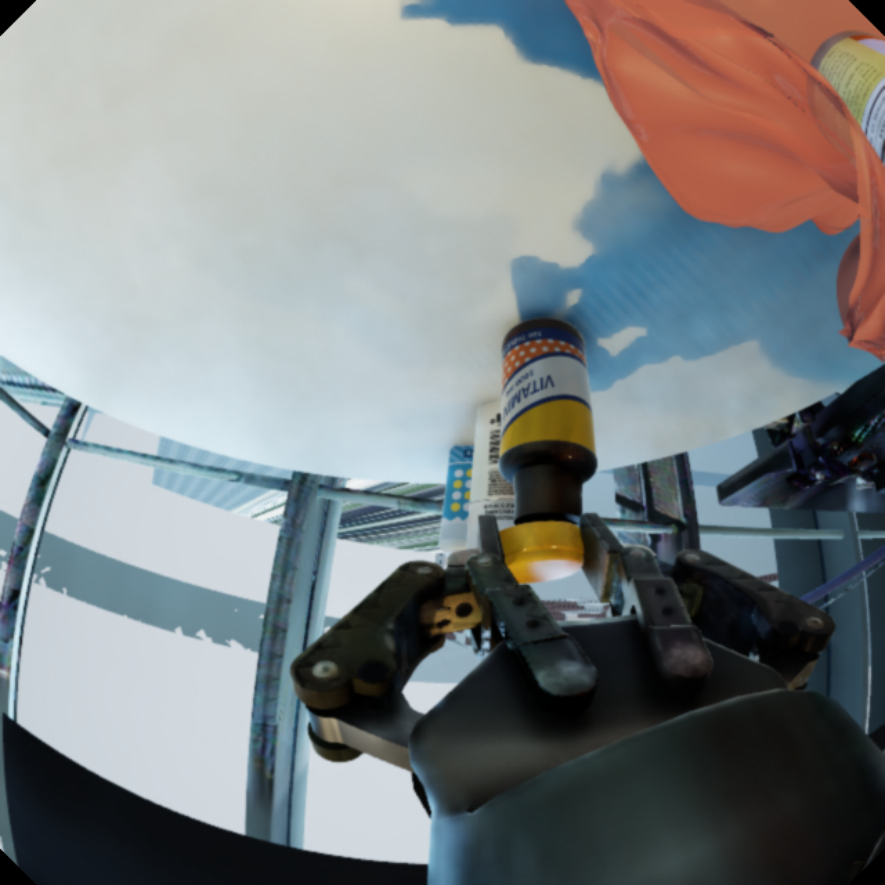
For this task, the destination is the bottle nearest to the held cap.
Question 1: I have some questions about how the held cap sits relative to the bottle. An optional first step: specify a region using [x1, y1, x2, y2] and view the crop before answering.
[440, 470, 630, 660]
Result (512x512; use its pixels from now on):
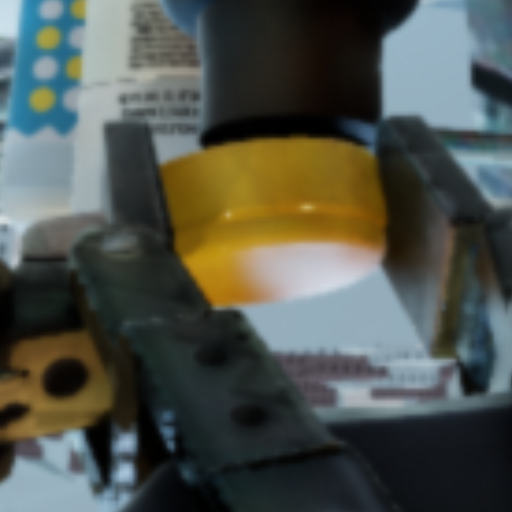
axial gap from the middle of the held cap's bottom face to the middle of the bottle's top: 9.6 mm
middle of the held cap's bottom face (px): [255, 185]
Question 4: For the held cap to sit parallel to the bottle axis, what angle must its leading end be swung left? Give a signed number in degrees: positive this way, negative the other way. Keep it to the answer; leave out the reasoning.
-7.6
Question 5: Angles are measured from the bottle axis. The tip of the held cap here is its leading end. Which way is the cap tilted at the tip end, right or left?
Left
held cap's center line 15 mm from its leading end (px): [264, 276]
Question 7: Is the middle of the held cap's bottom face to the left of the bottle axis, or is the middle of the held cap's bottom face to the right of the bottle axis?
left
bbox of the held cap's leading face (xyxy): [130, 137, 379, 224]
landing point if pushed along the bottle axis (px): [256, 127]
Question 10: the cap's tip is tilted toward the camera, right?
no
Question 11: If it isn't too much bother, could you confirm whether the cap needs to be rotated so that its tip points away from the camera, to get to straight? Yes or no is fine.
No
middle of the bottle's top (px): [290, 142]
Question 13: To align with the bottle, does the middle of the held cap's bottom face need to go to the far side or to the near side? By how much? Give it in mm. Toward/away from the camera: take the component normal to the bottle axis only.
Can't tell exactly from this view: probably between 6.0 mm to the far side and 16.0 mm to the far side. I'd look again from closer, or from another side.
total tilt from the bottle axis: 9.1°
